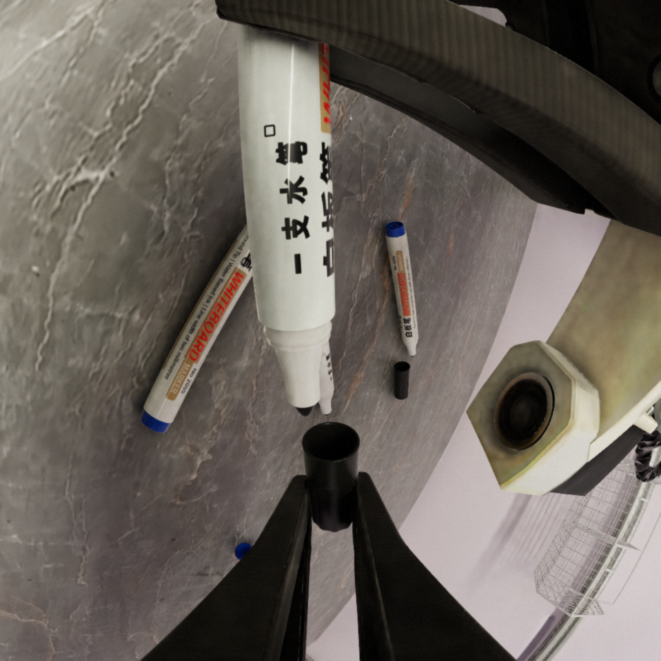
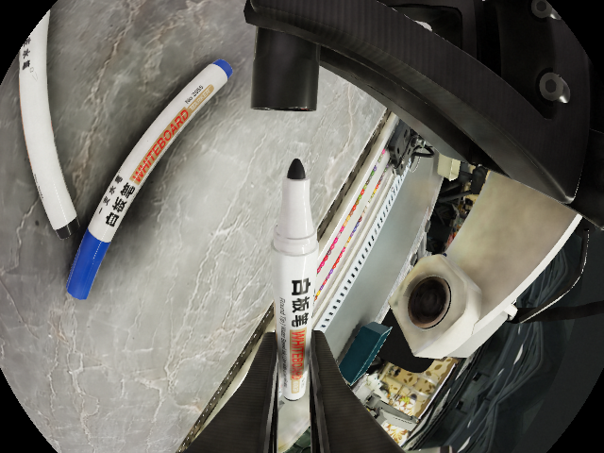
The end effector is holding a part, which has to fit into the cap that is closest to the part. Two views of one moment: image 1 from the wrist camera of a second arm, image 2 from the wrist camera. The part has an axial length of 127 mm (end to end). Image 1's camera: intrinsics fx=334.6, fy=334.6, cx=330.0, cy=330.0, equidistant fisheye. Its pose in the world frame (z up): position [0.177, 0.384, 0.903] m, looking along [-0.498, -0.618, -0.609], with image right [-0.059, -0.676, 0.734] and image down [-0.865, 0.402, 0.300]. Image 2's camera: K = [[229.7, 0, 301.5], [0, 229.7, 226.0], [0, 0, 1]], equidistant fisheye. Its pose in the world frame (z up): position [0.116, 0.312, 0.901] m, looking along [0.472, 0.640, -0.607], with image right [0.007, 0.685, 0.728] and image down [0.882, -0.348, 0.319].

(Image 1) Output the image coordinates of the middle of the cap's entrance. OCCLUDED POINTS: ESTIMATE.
x=330, y=440
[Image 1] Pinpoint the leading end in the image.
x=305, y=415
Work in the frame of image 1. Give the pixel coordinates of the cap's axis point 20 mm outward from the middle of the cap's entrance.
x=328, y=372
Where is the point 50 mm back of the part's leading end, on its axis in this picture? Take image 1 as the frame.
x=286, y=159
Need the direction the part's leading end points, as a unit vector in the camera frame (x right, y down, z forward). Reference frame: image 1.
[0.03, 0.89, 0.46]
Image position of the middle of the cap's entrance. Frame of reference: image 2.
x=283, y=109
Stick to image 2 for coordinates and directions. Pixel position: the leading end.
x=296, y=158
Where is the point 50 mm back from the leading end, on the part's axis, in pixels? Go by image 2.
x=293, y=307
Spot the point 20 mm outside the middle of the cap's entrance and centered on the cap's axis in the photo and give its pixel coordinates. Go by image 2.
x=279, y=197
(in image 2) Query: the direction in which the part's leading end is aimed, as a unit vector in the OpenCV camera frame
[0.03, -0.90, -0.44]
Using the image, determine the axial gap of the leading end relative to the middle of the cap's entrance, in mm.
12 mm
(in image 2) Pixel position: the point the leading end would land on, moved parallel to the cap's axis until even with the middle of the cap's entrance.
x=299, y=111
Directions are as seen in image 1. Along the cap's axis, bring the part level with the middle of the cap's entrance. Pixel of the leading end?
x=309, y=451
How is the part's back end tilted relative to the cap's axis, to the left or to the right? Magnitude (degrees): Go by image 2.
Right, 2 degrees
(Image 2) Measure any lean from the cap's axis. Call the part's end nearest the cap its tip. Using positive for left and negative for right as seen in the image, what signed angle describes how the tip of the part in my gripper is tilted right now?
2°
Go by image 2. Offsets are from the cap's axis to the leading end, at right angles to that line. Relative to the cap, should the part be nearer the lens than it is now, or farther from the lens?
Nearer
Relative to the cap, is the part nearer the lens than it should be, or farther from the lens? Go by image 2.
Farther
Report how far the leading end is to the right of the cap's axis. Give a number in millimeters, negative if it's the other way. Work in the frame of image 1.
-5
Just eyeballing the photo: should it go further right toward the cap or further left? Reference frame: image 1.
It should go further right.
